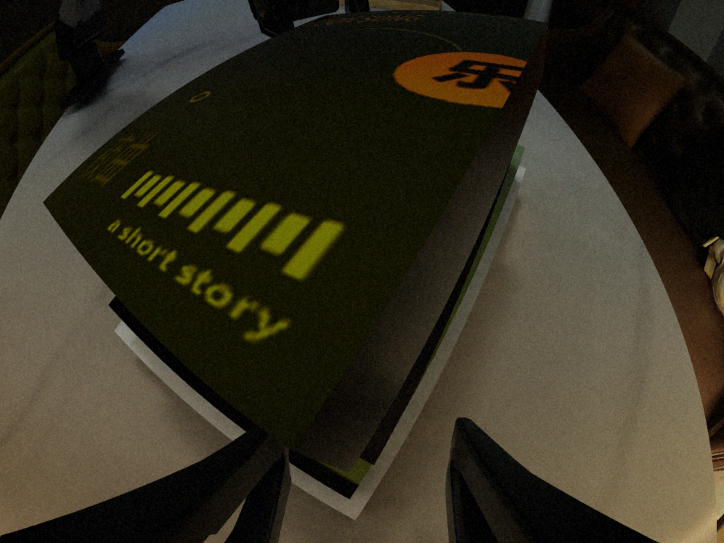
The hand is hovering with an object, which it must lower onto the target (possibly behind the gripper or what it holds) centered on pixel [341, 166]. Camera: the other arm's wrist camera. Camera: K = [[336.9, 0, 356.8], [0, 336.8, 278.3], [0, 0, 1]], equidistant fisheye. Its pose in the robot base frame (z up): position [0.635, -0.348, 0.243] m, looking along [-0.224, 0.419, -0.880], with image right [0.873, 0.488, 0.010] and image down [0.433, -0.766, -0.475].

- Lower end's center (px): (335, 122)
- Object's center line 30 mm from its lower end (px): (319, 59)
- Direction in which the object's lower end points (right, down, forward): [0.17, 0.59, 0.79]
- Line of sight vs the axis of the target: 47.5°
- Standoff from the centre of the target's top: 27.2 mm
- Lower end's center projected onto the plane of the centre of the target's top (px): (337, 167)
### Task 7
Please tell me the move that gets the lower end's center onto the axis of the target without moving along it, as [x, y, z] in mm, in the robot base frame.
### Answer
[1.7, 1.3, 0.0]
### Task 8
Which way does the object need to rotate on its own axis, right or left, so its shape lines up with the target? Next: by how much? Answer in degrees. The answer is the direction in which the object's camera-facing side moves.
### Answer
Right, 1.7°
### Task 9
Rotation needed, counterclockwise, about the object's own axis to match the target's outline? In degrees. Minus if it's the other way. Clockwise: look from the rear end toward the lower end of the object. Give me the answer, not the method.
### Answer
1.7
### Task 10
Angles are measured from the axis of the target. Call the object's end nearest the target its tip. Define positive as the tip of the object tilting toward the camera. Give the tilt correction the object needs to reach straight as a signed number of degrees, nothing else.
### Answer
-9.2
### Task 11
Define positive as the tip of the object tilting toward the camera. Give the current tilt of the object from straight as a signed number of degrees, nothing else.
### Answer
9.2
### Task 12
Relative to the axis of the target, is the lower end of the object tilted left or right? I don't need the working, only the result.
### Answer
Right
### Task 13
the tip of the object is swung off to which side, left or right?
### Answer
right
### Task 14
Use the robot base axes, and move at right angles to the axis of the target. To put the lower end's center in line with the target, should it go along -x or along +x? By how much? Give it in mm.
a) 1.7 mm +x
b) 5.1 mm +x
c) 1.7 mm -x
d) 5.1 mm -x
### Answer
a
